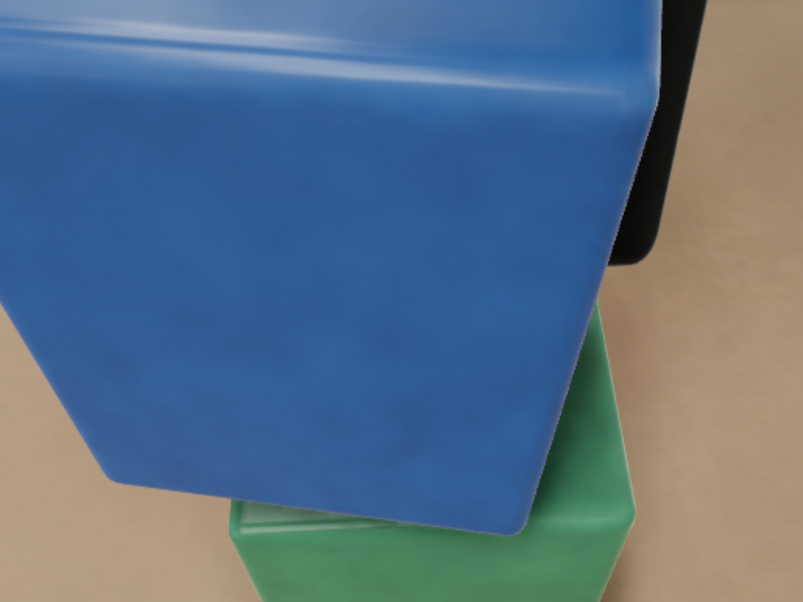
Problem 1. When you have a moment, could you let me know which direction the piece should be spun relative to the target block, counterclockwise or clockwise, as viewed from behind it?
Counterclockwise
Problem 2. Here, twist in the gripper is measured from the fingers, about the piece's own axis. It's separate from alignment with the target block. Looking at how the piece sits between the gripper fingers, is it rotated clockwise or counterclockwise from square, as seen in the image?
Clockwise
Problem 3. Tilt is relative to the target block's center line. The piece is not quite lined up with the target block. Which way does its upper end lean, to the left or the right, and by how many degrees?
To the right, 3.3°
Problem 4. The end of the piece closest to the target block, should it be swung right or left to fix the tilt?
It should be swung right.
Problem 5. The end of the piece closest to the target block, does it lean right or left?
It leans left.
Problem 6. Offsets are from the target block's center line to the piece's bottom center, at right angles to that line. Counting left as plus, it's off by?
10 mm
